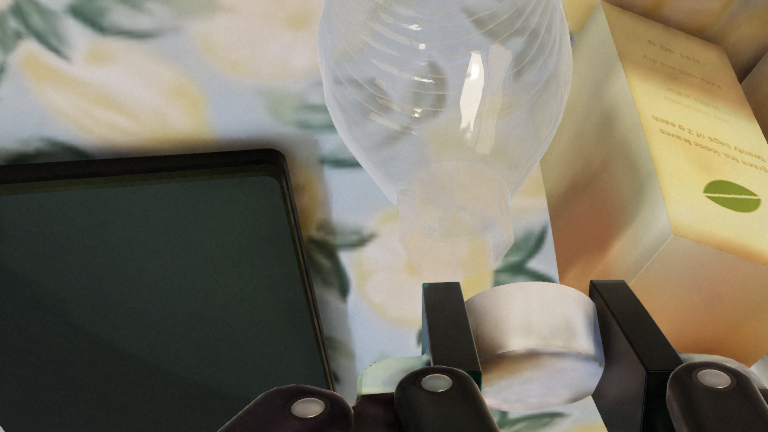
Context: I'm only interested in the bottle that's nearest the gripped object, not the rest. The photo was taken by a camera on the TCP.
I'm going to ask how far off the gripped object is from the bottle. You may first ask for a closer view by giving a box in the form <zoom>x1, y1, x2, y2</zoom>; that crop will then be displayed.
<zoom>350, 72, 710, 432</zoom>
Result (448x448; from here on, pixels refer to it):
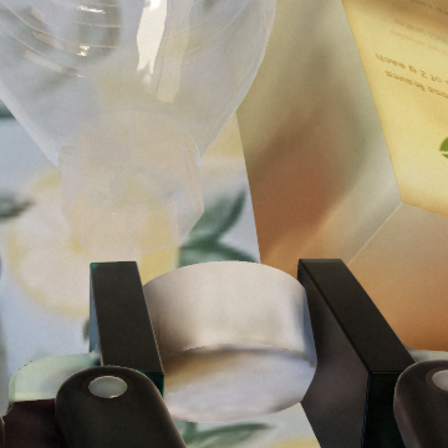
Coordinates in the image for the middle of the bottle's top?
[131, 211]
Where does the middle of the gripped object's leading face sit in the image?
[215, 304]
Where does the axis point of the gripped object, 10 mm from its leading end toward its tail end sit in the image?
[222, 363]
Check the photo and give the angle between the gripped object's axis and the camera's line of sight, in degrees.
61
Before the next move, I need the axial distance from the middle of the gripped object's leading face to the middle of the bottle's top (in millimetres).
15.1
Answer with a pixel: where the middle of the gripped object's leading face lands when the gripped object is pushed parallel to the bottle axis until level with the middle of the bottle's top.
[207, 233]
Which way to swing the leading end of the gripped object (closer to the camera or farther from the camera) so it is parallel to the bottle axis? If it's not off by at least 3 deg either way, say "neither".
farther
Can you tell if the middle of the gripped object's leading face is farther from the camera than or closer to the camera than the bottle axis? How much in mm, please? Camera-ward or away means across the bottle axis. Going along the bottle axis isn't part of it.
6.7 mm farther
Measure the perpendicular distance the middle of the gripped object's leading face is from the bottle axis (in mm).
13.6
